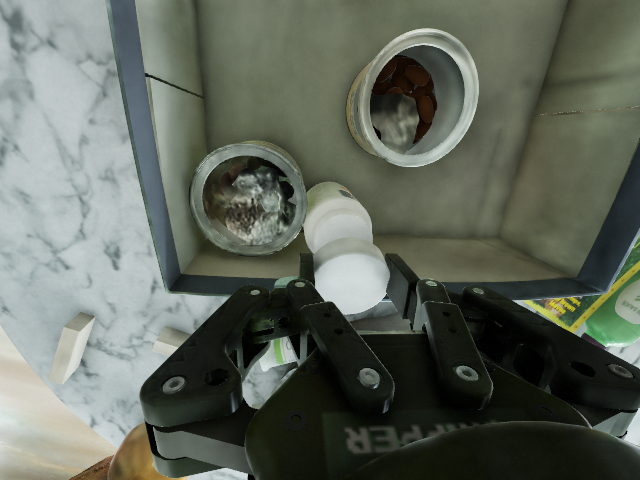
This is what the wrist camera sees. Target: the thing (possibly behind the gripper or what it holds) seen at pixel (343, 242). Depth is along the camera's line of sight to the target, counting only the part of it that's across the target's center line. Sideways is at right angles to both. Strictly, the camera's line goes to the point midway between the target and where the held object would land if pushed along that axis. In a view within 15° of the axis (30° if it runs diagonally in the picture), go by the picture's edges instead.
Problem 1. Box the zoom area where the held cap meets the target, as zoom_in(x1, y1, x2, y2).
zoom_in(280, 180, 440, 340)
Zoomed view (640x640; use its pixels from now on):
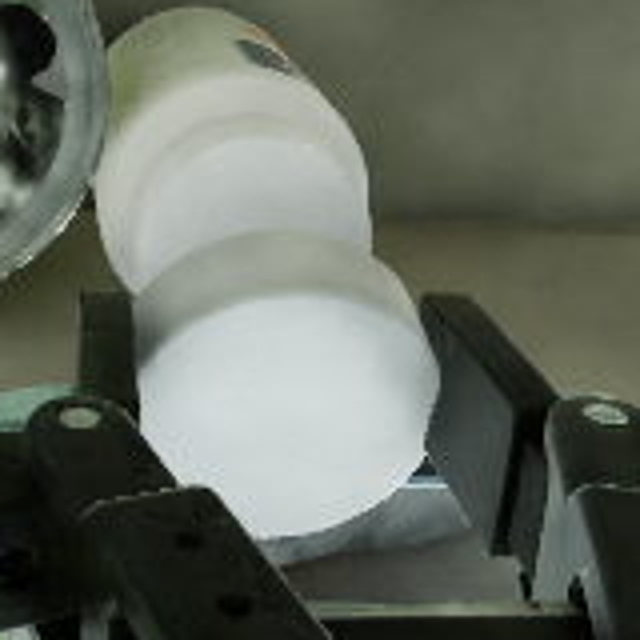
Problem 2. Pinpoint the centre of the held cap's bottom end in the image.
[265, 357]
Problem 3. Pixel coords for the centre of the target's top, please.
[254, 250]
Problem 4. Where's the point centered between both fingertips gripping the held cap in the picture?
[268, 346]
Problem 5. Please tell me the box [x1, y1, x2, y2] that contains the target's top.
[137, 137, 372, 355]
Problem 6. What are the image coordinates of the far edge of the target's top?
[296, 347]
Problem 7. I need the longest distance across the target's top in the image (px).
241 px
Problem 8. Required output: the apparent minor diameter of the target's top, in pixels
215 px
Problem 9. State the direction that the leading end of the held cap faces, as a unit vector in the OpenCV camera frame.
[-0.06, -0.54, 0.84]
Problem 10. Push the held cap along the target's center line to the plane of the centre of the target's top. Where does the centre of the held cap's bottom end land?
[239, 292]
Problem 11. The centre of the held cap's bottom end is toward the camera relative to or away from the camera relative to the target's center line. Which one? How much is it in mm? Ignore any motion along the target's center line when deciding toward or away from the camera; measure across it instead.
away, 6.1 mm
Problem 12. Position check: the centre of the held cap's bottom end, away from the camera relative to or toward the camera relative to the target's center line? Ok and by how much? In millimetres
away, 6.1 mm
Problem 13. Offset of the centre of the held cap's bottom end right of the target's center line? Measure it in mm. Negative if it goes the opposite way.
-5.2
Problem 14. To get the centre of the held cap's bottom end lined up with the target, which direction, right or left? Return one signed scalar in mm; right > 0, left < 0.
5.2
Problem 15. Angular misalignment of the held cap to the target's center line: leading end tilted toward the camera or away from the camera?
toward
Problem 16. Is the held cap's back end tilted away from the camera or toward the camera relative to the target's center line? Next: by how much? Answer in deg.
away, 10 degrees
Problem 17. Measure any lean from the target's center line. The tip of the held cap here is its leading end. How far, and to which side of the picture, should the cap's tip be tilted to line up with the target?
6° to the left
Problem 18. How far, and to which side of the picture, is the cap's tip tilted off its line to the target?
6° to the right
